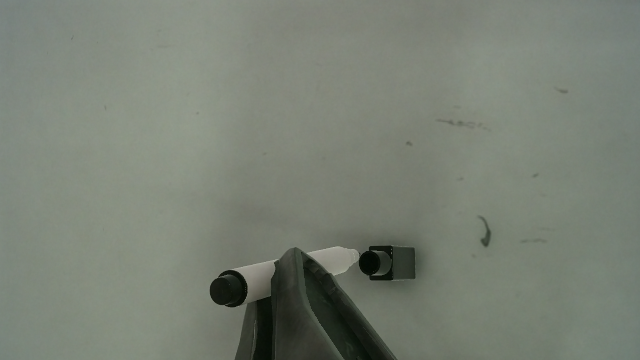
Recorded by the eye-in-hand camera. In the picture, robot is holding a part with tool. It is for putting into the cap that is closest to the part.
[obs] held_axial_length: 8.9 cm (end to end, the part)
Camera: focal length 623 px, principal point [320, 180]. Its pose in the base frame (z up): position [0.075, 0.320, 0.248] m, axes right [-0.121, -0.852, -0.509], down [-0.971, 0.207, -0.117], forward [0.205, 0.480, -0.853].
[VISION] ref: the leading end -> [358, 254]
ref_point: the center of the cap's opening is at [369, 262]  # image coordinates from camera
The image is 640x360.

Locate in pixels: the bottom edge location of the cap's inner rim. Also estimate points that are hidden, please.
[369, 272]

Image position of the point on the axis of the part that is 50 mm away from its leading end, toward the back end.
[295, 271]

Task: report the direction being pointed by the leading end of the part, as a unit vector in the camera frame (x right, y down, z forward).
[0.43, 0.01, 0.90]

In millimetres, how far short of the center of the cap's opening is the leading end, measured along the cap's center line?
8.8 mm

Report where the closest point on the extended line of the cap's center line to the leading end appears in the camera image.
[358, 262]

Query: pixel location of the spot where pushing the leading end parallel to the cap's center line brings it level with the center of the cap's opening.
[369, 254]

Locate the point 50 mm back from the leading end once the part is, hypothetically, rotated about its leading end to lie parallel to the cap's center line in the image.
[282, 251]

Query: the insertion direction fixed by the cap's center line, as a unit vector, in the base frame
[0.00, 0.00, -1.00]

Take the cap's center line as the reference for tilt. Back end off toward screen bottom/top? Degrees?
Toward screen bottom, 6°

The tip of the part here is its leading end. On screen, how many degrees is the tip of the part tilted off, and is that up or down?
6°, up

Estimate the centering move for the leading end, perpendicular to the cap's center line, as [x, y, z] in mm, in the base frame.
[-3.1, 0.4, 0.0]

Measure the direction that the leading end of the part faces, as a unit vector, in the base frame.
[0.13, 0.07, -0.99]

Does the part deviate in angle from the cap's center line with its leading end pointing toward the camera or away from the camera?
away

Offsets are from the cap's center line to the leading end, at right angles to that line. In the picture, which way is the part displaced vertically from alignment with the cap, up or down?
Up

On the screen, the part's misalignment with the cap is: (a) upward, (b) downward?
(a) upward

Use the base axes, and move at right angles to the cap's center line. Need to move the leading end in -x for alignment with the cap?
yes

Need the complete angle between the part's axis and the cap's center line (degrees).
8 degrees
